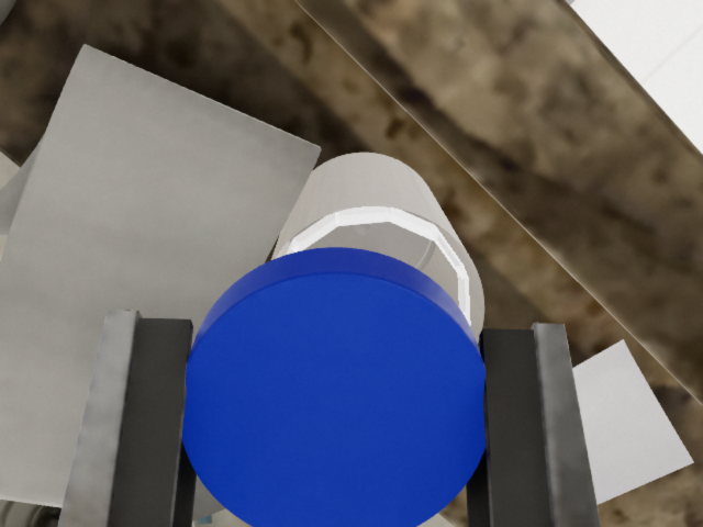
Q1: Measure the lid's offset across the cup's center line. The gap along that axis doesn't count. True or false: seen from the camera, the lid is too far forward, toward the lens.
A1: True

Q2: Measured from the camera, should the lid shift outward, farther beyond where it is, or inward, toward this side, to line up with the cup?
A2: Outward

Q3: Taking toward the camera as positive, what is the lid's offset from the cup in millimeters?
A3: 2.8 mm

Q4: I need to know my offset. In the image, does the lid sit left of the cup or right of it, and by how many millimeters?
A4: Left of it, 6.9 mm

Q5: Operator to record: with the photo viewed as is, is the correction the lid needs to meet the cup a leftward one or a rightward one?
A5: Rightward
